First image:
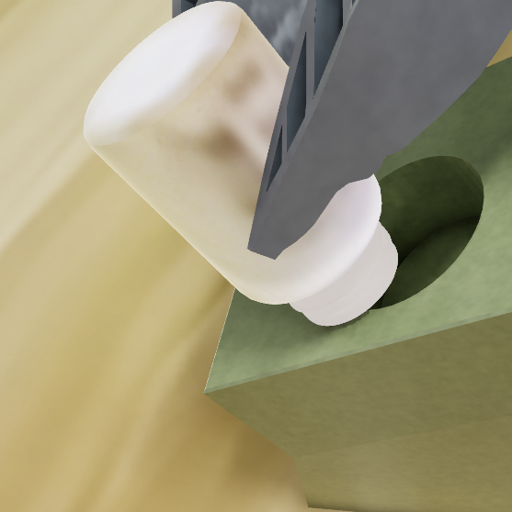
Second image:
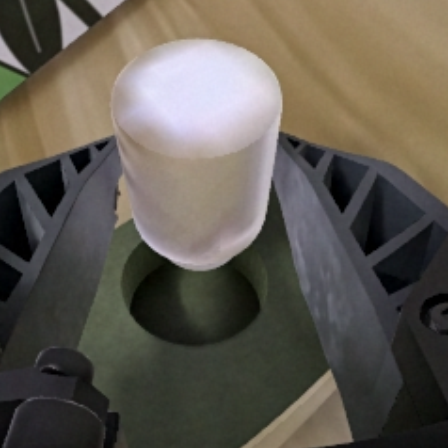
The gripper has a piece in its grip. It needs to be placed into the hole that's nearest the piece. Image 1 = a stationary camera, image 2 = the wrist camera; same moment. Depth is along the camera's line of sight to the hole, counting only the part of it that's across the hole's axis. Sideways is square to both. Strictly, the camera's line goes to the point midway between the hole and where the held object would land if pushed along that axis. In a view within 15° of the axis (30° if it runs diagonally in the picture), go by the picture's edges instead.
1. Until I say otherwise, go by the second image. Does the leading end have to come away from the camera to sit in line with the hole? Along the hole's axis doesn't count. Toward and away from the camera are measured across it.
No
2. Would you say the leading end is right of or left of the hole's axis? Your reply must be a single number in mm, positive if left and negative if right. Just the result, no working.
-2
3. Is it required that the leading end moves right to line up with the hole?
No
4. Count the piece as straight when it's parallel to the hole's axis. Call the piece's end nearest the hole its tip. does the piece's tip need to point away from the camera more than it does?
no
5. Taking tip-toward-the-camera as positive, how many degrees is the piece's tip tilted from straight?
-3 degrees
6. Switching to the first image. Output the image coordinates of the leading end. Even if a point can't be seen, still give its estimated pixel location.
[349, 279]
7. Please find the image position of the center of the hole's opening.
[400, 229]
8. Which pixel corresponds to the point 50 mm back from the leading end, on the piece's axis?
[181, 94]
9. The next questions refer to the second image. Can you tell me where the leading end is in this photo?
[200, 235]
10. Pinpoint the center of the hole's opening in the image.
[194, 280]
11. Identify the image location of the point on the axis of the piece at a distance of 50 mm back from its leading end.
[196, 110]
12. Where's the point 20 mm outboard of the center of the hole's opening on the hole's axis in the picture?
[193, 240]
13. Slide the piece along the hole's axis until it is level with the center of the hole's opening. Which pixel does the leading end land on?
[200, 236]
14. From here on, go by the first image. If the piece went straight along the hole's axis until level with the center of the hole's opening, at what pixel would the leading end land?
[351, 281]
